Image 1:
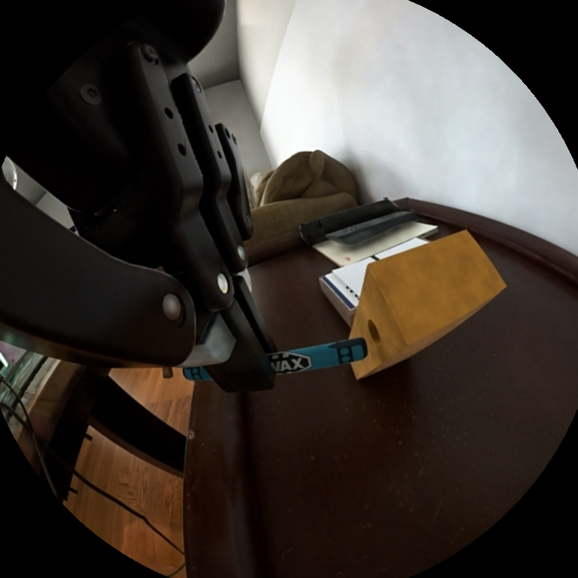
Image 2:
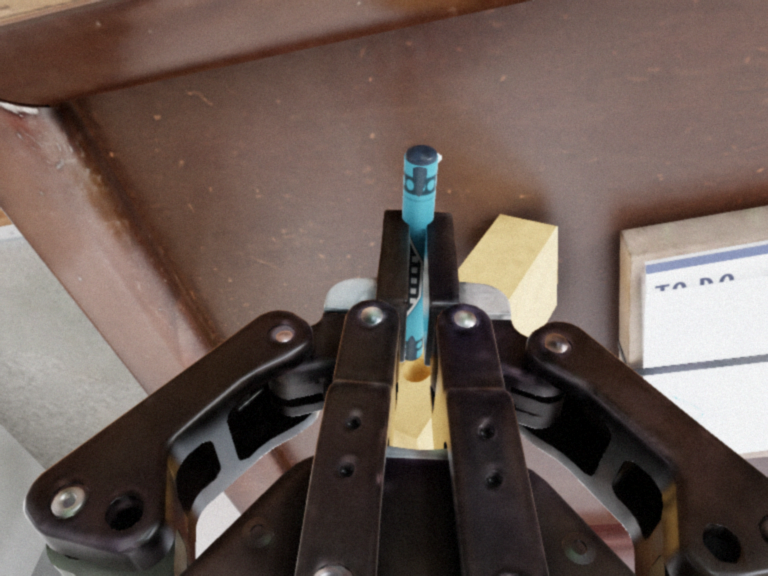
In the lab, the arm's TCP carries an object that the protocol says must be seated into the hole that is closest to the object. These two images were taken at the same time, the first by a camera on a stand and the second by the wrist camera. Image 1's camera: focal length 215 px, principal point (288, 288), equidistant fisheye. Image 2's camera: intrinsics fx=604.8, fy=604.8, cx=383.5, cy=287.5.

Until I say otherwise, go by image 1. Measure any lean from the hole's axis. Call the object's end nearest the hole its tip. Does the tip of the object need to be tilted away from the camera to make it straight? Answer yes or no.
yes

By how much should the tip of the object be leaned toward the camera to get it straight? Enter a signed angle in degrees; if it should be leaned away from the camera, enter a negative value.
-6°

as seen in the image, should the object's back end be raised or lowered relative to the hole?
it should be lowered.

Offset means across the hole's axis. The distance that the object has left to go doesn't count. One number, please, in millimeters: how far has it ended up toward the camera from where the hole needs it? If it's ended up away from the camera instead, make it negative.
-1.7 mm

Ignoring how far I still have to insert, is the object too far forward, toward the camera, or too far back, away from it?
It's too far back.
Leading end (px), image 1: (367, 346)
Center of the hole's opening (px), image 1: (373, 332)
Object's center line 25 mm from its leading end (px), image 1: (298, 359)
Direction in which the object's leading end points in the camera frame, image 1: [0.96, -0.22, -0.17]
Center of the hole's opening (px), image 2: (416, 370)
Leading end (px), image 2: (409, 354)
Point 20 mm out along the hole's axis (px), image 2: (407, 327)
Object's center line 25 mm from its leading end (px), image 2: (413, 300)
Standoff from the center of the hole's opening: 3.6 mm
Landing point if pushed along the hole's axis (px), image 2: (411, 361)
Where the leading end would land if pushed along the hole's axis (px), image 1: (376, 342)
